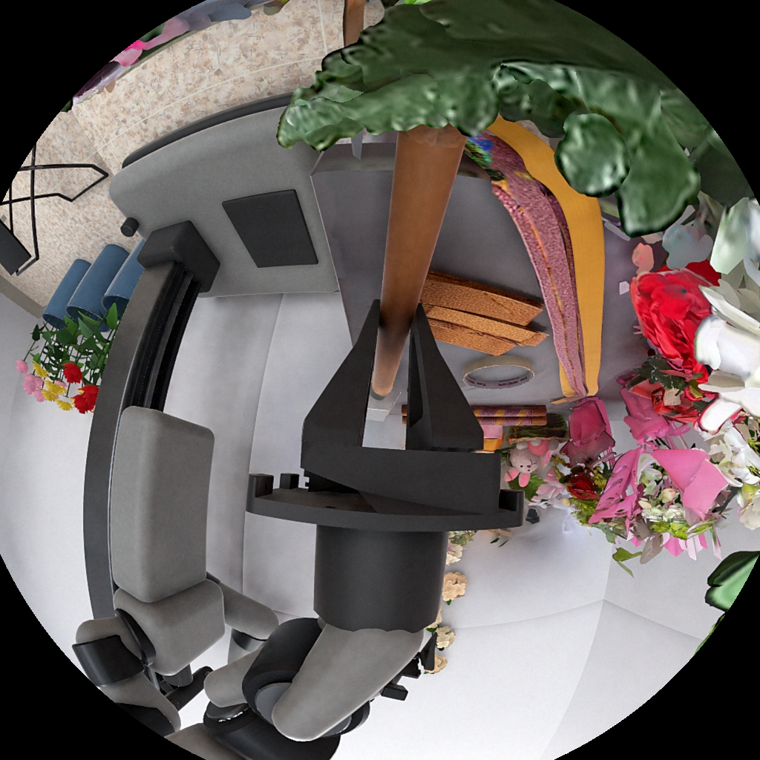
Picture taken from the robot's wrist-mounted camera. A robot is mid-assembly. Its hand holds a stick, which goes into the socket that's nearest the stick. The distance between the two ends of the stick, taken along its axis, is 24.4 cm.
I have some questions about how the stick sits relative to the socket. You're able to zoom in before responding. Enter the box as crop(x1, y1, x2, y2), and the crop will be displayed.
crop(330, 340, 430, 440)
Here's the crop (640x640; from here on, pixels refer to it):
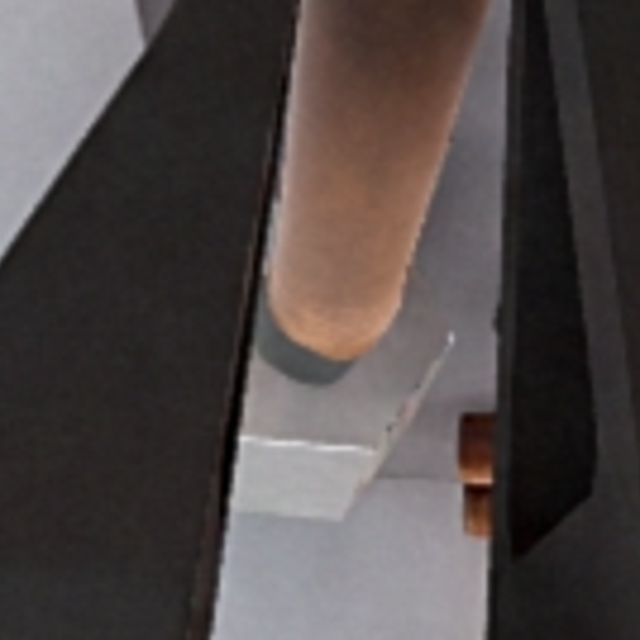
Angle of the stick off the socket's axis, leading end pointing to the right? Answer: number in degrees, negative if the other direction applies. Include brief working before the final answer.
Leading end at (334, 295)
50 mm back along its center line: (359, 172)
If it were straight, that would be at (368, 171)
The difference has a component of 8.5 px to the left
At about 8.56 px/mm, that's 8.5 / 8.56 = 1.0 mm
Its tail end leans asin(1.0 / 50) = 1° that way, so its leading end points to the right
Final answer: 1
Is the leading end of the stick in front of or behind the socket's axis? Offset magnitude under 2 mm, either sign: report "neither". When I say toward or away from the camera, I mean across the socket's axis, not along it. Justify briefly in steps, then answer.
Leading end at (334, 295), socket at (309, 322)
Gap along the axis ≈ 29.1 mm
Pushed straight in, it lands at (319, 348)
Its miss has a component of 23.3 px toward the viewer
Scale that way ≈ 6.05 px/mm
Offset = 23.3 / 6.05 = 3.9 mm
Final answer: in front
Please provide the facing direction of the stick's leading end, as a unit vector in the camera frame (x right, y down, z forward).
[-0.05, 0.31, 0.95]
